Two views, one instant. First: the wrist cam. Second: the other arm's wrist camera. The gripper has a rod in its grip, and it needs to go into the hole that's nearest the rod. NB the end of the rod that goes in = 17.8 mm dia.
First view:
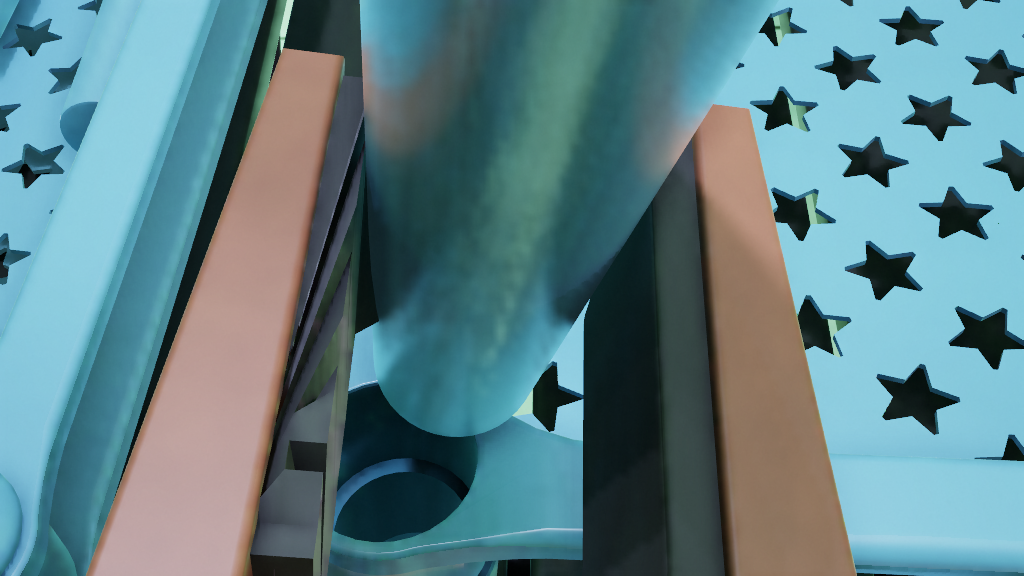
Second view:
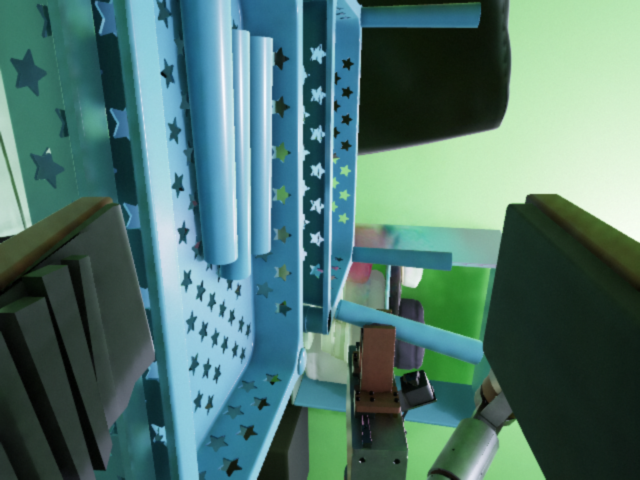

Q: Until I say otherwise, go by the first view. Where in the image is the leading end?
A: [455, 359]
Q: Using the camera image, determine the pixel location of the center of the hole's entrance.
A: [386, 457]
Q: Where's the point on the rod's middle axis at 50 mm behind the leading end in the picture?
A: [509, 159]
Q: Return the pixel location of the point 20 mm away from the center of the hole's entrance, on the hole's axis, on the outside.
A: [364, 350]
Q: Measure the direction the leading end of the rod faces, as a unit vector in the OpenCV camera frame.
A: [-0.12, 0.33, 0.94]
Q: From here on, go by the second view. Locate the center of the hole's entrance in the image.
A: [329, 321]
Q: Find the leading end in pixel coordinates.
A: [337, 308]
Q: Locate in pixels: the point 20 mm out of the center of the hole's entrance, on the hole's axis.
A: [352, 323]
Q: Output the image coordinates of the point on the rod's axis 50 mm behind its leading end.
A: [391, 325]
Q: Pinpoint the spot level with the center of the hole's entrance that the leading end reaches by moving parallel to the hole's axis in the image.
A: [331, 308]
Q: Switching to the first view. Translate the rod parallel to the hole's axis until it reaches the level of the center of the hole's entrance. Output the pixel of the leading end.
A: [457, 386]
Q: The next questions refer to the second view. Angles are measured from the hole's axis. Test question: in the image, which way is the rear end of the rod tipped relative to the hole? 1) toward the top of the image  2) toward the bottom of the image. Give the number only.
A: 2
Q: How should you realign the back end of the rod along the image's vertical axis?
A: Tilt it up
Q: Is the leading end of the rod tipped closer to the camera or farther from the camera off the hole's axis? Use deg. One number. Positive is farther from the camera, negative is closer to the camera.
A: -16.7
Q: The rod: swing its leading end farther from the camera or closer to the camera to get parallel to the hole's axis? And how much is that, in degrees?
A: farther, 16.7°
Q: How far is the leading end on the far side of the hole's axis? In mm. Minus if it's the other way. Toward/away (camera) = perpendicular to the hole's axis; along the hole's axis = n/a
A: 1.5
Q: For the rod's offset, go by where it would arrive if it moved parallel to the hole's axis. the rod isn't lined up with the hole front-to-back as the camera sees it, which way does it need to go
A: forward, toward the camera
